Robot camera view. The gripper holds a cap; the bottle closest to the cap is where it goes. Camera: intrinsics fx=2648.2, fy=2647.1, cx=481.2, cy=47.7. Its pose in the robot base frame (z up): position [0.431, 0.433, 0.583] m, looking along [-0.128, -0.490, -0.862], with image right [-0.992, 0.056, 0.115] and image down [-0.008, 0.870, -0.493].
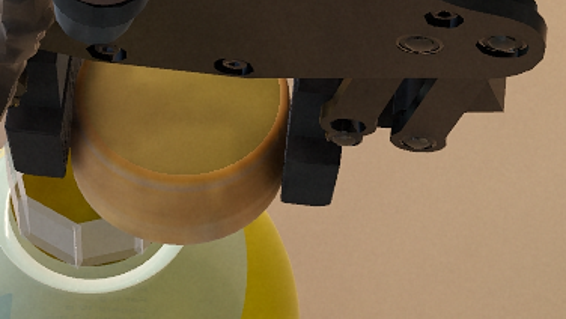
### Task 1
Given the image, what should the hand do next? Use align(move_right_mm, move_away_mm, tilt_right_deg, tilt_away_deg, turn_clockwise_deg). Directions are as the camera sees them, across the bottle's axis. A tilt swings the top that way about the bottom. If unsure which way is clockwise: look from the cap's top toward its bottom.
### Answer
align(-12.8, 4.1, -1, -5, 0)
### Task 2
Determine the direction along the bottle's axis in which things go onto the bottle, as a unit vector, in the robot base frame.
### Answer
[0.00, 0.00, -1.00]
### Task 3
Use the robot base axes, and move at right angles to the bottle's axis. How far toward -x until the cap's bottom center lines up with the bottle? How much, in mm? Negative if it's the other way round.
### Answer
-12.8
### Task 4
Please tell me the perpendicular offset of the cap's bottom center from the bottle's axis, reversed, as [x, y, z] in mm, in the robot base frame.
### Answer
[12.8, -4.1, 0.0]
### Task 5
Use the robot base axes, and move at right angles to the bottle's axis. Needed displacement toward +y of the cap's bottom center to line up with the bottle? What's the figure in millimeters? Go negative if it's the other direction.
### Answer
-4.1
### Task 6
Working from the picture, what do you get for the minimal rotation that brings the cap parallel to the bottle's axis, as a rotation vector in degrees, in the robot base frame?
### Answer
[-5, 1, 0]
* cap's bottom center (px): (179, 153)
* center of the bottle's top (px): (91, 154)
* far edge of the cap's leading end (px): (178, 63)
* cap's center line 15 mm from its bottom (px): (182, 97)
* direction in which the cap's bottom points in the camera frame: [-0.12, 0.56, 0.82]
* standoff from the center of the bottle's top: 8.3 mm
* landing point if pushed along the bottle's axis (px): (178, 179)
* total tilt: 5°
